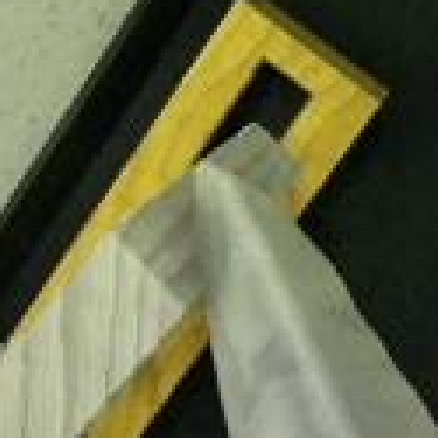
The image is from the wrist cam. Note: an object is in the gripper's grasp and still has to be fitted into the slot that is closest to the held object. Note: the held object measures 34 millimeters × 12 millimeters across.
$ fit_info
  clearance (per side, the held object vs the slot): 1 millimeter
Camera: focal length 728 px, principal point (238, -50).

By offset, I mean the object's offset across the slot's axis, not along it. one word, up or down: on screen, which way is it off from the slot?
down
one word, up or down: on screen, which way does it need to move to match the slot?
up
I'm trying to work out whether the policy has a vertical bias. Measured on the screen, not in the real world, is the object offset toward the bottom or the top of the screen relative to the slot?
Bottom
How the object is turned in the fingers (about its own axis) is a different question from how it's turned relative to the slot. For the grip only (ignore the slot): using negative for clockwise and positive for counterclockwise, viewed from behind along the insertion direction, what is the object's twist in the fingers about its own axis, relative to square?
12°
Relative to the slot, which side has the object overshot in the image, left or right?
Right
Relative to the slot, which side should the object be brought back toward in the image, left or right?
Left
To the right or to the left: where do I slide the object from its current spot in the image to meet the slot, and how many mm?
To the left, 7 mm
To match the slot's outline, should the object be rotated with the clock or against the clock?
against
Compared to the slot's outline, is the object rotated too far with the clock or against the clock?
with
